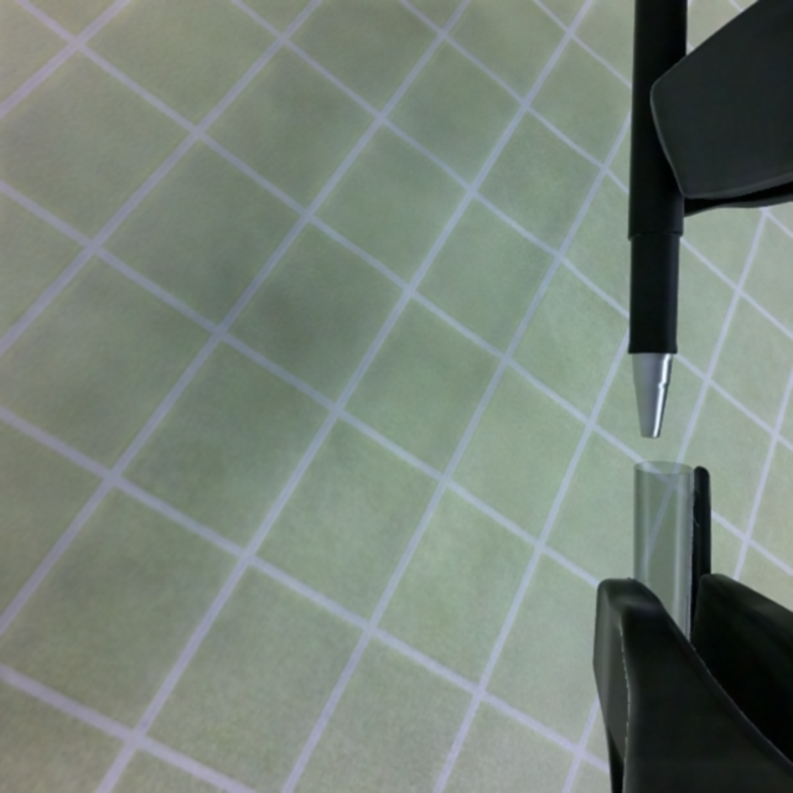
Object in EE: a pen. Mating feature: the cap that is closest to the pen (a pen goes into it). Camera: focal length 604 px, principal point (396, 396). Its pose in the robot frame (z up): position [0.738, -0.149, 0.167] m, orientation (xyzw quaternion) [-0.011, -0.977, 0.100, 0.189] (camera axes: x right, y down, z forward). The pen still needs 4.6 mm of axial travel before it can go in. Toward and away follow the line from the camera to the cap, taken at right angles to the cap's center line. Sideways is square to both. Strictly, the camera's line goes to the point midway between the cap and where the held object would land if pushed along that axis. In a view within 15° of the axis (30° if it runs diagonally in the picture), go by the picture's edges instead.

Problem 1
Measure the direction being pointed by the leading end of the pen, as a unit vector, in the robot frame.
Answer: [-0.01, 0.97, -0.23]
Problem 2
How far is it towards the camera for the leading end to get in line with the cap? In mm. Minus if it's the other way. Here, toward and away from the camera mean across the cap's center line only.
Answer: 3.9
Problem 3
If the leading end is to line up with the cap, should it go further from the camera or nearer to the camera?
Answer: Nearer
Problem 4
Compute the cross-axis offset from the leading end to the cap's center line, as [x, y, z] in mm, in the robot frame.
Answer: [1.1, 1.4, 4.1]
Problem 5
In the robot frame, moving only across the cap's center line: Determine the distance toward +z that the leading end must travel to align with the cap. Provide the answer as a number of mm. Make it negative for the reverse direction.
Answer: 4.1
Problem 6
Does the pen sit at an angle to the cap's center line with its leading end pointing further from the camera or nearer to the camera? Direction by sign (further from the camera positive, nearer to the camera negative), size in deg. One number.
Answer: -6.4
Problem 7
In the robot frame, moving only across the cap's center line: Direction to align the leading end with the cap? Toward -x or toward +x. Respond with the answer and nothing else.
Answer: +x
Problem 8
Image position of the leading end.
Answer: (650, 437)
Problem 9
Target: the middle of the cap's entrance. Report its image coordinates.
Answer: (663, 467)
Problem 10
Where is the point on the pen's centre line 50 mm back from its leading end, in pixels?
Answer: (657, 164)
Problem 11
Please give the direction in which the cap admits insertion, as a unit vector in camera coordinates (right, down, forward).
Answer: [0.04, 0.99, 0.13]
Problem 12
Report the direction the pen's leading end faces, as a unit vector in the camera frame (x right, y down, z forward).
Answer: [-0.01, 1.00, 0.03]
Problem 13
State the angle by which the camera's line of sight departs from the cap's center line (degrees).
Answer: 76.4°
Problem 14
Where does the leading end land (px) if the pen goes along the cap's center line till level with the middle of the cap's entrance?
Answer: (649, 461)
